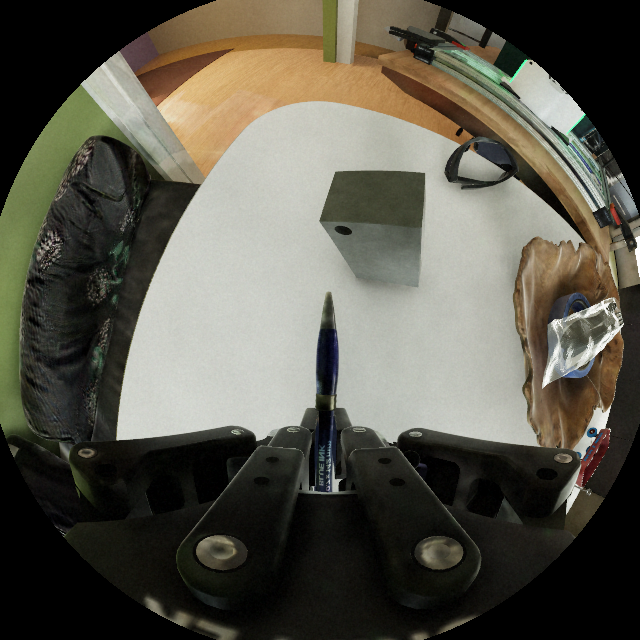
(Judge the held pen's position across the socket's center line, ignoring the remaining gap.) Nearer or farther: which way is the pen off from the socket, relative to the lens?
Farther
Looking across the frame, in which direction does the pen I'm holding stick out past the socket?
To the right.
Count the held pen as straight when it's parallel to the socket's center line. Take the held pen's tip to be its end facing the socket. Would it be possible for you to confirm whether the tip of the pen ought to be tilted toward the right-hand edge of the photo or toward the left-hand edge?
It ought to be tilted toward the right-hand edge.
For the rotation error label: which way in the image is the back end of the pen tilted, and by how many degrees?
Right, 13°
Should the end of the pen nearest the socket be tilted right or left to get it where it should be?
right
